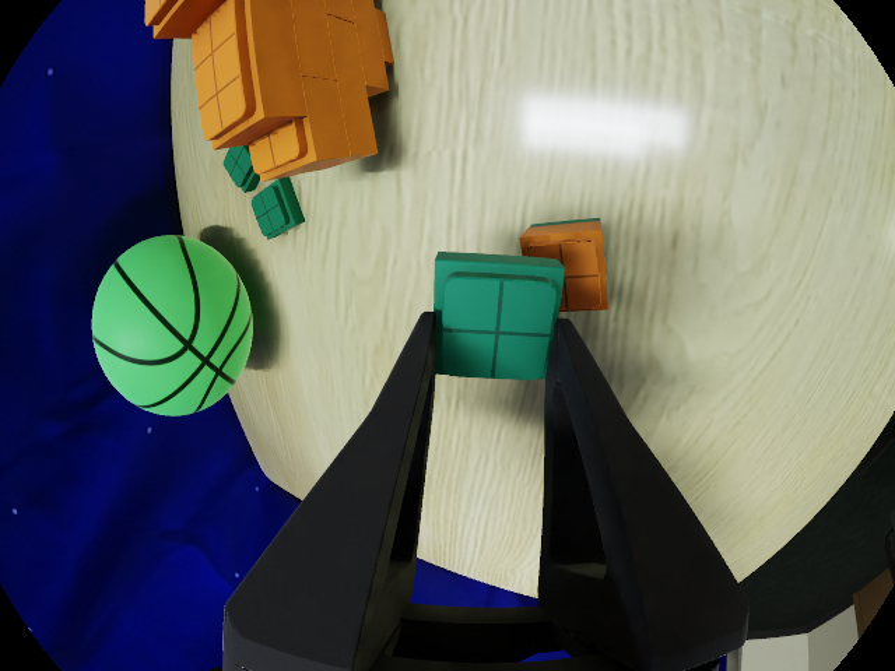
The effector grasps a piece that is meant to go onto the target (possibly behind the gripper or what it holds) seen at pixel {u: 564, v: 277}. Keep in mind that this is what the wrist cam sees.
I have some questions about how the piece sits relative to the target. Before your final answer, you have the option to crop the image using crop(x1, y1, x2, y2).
crop(410, 180, 670, 440)
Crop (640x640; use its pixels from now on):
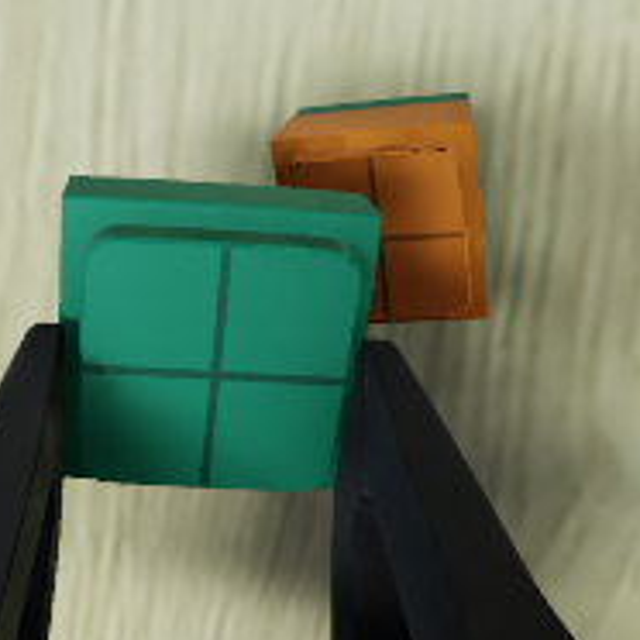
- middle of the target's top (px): [379, 239]
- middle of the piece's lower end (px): [207, 320]
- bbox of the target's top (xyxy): [280, 146, 472, 324]
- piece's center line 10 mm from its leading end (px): [212, 357]
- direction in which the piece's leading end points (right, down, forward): [0.06, -0.44, 0.90]
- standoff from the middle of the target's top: 41 mm
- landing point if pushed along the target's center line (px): [277, 213]
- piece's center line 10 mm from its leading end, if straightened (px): [180, 359]
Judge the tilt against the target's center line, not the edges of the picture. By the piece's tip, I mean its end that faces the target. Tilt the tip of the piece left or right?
Right
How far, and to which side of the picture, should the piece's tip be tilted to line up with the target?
17° to the right
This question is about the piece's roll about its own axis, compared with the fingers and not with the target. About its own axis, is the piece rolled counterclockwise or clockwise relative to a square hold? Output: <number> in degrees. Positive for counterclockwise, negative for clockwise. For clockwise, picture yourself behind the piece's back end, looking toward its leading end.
0
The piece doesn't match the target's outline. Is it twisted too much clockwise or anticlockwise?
clockwise
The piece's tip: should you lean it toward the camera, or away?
toward
